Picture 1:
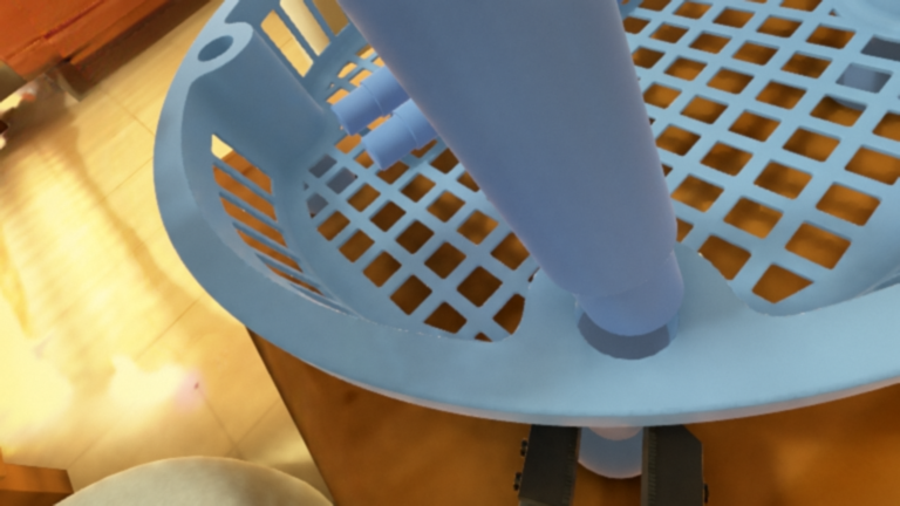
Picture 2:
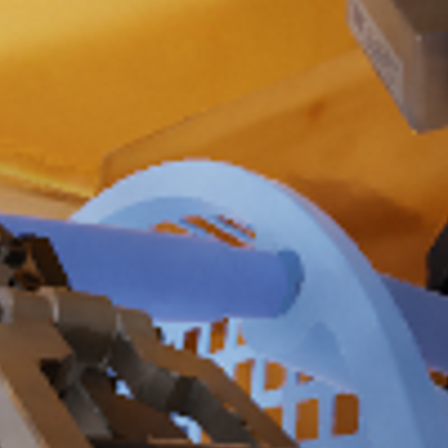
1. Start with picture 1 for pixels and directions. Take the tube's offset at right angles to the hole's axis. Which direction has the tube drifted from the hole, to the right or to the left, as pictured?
It has drifted to the right.
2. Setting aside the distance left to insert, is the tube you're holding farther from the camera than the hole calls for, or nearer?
Farther
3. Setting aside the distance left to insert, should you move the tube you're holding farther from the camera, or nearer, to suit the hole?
Nearer
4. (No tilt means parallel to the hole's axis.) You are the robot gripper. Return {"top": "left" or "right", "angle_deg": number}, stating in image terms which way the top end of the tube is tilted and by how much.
{"top": "left", "angle_deg": 16}
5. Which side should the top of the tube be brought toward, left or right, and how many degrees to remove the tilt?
Right, 16°
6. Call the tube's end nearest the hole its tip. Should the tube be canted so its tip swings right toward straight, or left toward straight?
Left
